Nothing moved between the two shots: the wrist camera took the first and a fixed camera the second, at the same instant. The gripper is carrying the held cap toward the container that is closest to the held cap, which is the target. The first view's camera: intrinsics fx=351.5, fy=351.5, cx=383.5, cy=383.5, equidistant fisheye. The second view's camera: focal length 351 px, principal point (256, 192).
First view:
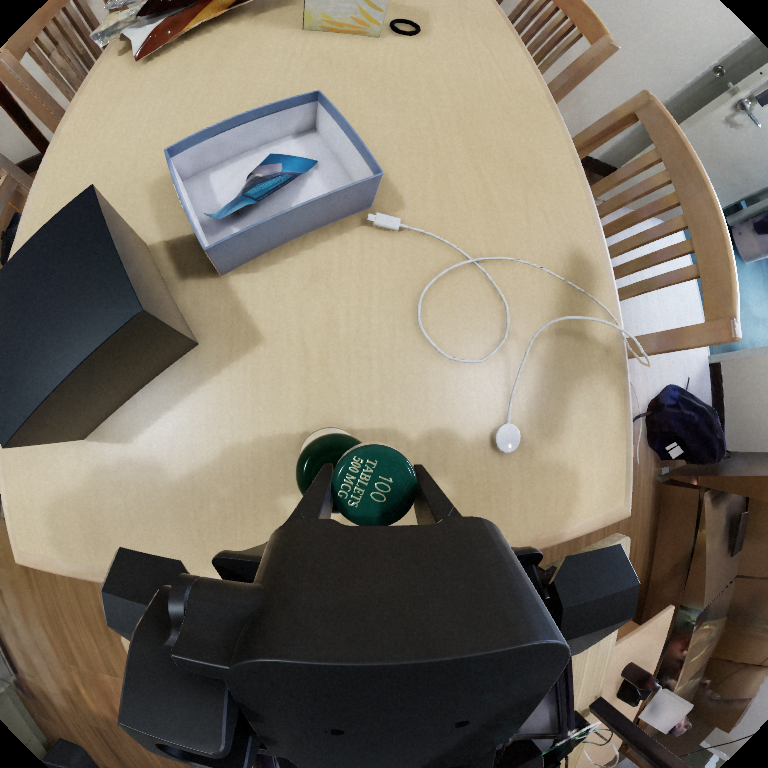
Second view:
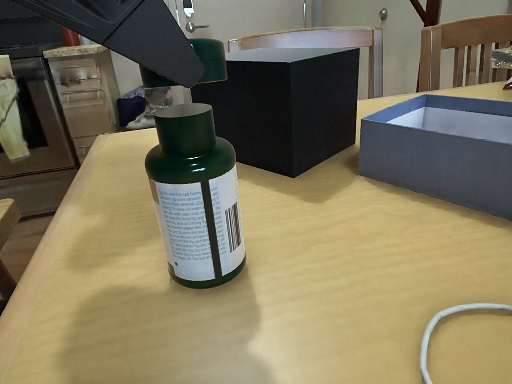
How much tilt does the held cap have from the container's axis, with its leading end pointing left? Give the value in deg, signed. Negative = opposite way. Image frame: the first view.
-8
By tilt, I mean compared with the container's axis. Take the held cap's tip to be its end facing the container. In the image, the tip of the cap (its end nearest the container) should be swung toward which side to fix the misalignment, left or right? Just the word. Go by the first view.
left
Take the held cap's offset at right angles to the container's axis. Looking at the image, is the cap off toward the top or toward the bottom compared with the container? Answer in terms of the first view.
It's off toward the top of the image.
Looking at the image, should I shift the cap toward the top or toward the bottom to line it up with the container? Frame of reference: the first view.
Shift it toward the bottom of the image.
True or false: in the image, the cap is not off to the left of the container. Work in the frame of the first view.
True
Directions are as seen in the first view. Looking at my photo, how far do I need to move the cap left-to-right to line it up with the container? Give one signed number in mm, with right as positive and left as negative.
-15.3 mm
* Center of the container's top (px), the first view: (340, 482)
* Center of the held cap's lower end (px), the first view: (373, 480)
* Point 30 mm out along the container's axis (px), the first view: (345, 495)
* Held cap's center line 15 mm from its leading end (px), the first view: (374, 486)
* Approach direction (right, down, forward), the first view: [-0.20, 0.08, 0.98]
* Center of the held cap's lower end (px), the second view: (186, 84)
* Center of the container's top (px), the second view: (183, 109)
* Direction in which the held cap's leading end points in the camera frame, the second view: [0.10, 0.94, 0.32]
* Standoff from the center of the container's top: 15.0 mm
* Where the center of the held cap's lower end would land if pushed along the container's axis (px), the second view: (191, 115)
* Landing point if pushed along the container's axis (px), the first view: (368, 475)
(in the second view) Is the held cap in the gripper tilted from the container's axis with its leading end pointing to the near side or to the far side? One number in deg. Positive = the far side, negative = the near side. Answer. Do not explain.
-8
